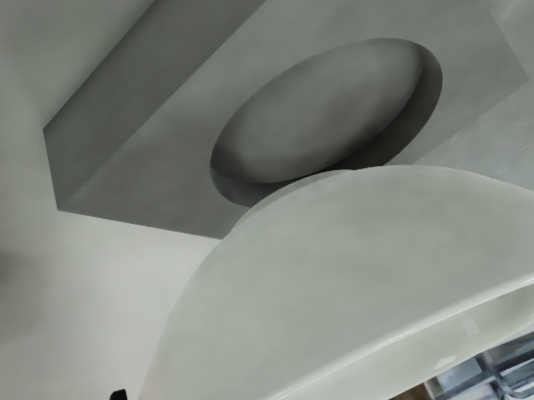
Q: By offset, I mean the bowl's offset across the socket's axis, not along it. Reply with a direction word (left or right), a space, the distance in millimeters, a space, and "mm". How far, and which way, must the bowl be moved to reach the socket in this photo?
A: right 19.6 mm

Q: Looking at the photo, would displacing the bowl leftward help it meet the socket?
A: No
